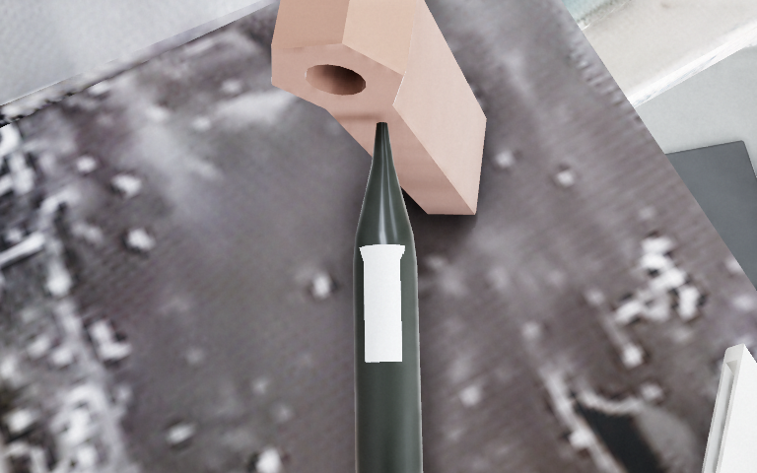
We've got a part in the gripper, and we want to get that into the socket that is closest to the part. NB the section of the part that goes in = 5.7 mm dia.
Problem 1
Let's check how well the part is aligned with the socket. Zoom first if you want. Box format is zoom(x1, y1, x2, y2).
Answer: zoom(180, 0, 540, 360)
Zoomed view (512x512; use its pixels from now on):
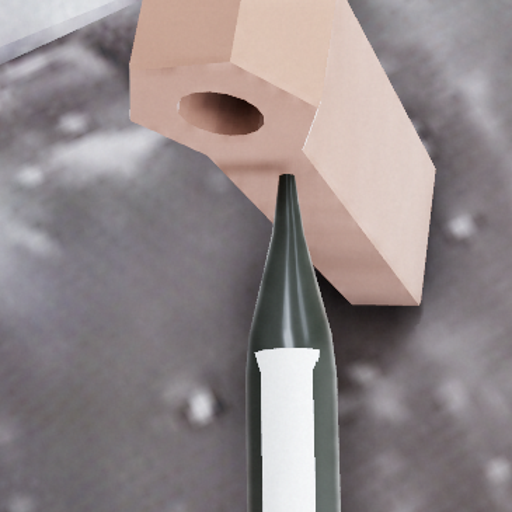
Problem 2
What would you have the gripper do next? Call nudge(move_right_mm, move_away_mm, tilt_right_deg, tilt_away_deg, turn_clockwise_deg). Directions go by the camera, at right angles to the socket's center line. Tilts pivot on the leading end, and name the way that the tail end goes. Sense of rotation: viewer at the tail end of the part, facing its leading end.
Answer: nudge(-7.2, -7.9, -10, -5, 0)
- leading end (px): (286, 176)
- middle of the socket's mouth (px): (220, 114)
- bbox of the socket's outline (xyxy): [176, 92, 263, 135]
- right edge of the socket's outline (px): (264, 122)
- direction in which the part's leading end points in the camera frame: [-0.02, -0.98, 0.18]
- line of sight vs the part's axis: 71 degrees
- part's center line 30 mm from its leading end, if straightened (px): (240, 476)
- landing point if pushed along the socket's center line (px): (288, 163)
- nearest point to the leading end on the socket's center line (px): (218, 128)
